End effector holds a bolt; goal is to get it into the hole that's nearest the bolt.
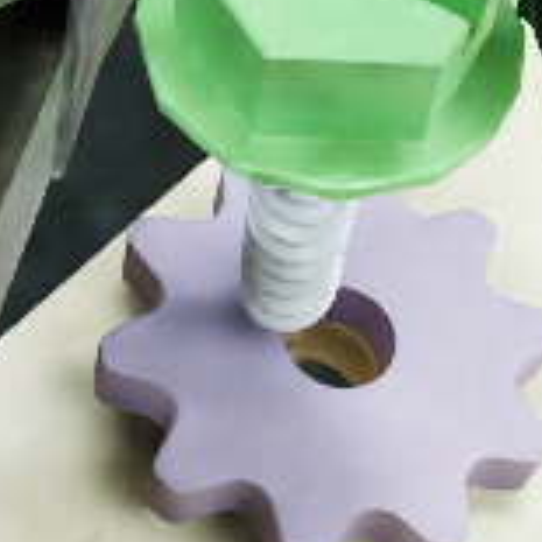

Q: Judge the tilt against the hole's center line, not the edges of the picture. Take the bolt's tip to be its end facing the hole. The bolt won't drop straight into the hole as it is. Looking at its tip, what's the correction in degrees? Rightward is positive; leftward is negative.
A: -4.3°

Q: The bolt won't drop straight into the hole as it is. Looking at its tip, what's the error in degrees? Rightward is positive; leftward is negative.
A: +4.3°

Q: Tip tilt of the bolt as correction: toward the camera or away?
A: As correction, the tip should be tilted 5.0° toward the camera.

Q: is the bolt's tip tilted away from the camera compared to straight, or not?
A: yes

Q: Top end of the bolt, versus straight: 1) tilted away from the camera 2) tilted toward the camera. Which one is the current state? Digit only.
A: 2

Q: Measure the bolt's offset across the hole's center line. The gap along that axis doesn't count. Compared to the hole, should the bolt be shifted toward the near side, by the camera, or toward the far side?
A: Toward the near side, 1.0 mm.

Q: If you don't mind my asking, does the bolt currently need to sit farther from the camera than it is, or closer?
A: closer

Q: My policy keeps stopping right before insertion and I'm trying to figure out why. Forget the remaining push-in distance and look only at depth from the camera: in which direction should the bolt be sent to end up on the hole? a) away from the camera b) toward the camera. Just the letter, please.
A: b

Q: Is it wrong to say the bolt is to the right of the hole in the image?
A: Yes
